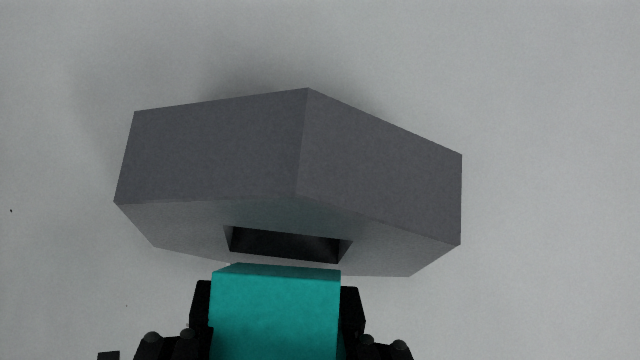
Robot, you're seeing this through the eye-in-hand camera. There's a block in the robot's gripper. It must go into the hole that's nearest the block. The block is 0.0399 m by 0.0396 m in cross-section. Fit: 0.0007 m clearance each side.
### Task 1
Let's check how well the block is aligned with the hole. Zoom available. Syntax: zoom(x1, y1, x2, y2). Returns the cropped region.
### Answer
zoom(180, 80, 460, 360)
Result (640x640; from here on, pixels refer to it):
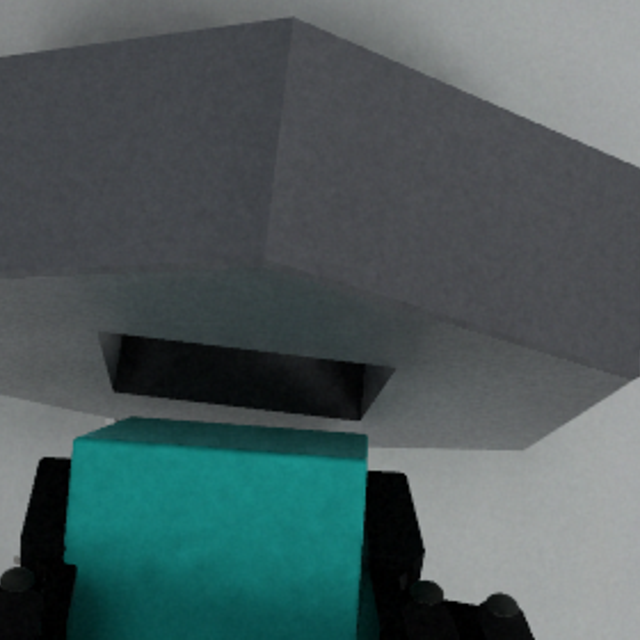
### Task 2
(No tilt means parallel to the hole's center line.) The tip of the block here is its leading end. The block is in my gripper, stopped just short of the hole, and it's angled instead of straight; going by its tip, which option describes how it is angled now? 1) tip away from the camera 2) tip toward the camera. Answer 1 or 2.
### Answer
2
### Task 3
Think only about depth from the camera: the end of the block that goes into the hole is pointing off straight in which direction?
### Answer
Toward the camera
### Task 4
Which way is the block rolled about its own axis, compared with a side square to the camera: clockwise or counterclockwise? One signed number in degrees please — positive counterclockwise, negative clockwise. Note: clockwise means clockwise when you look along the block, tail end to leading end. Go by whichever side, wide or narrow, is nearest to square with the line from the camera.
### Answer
6
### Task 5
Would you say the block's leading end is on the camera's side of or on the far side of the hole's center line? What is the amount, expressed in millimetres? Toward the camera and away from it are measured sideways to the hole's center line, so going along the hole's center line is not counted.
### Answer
0.0 mm
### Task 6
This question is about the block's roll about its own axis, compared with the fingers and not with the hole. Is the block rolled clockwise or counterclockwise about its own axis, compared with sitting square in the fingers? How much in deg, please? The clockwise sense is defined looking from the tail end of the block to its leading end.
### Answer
counterclockwise, 9°
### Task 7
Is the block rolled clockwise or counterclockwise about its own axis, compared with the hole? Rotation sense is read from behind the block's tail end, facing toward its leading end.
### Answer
counterclockwise
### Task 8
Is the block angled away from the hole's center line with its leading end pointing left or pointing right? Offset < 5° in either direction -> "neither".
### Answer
neither
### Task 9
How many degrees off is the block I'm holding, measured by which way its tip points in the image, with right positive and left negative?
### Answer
-3°
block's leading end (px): [235, 435]
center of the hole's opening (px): [242, 381]
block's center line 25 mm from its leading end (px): [222, 605]
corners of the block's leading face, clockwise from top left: [71, 436], [128, 415], [368, 433], [367, 458]
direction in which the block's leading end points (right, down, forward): [0.07, -0.99, 0.07]
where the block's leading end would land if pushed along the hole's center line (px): [241, 381]
